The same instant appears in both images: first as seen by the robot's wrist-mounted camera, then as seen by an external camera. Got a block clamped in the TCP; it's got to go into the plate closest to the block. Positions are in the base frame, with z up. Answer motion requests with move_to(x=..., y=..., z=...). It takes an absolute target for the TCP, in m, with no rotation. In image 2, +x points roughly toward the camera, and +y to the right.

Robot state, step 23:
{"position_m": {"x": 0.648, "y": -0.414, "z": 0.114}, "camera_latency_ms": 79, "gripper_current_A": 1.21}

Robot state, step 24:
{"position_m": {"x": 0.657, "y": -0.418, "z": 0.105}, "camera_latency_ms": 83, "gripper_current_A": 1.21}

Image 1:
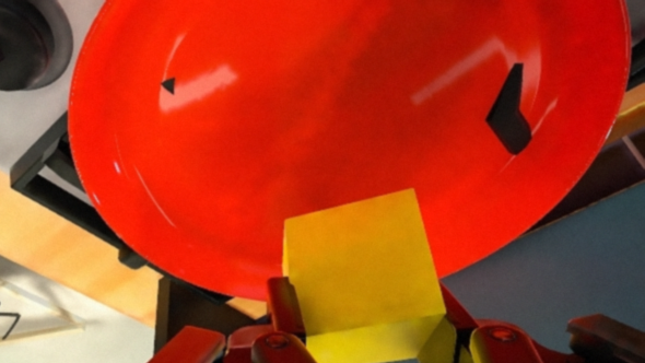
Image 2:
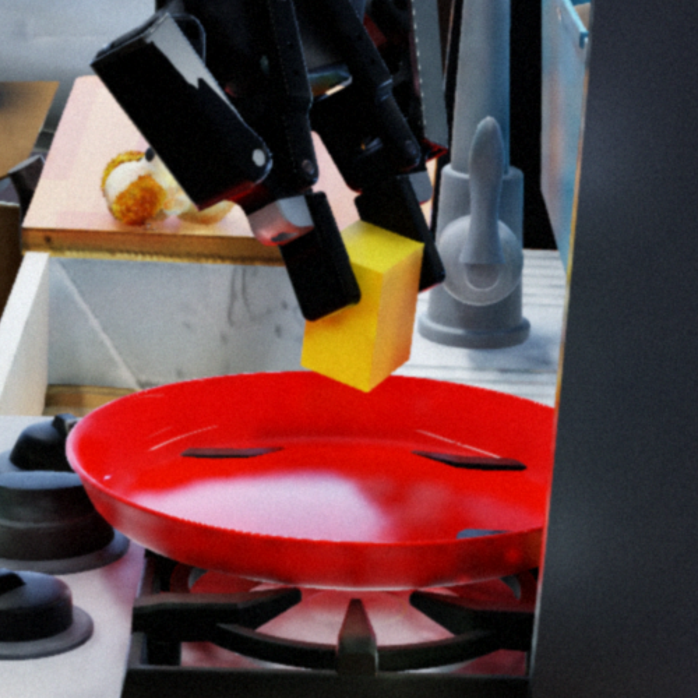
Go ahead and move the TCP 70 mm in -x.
move_to(x=0.587, y=-0.418, z=0.105)
